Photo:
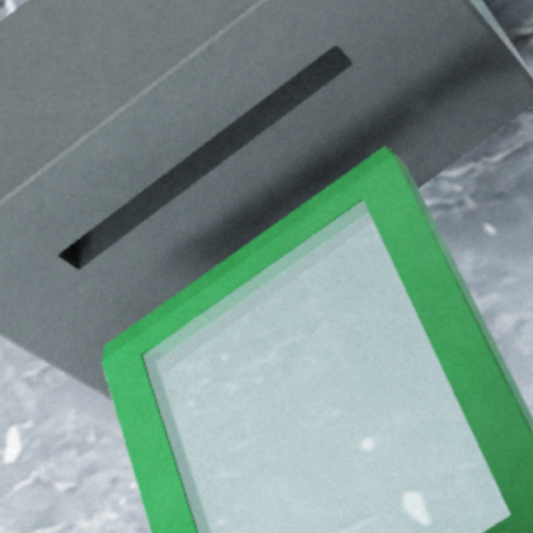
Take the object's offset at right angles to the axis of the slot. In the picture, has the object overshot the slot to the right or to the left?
It has overshot to the right.

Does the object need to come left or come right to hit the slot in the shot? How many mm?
Left, 1 mm

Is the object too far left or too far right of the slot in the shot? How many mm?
Right, 1 mm

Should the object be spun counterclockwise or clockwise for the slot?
Clockwise

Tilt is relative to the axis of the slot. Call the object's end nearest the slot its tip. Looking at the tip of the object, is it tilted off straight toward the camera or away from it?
Toward

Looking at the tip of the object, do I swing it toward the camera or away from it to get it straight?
Away

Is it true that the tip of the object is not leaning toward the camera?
No
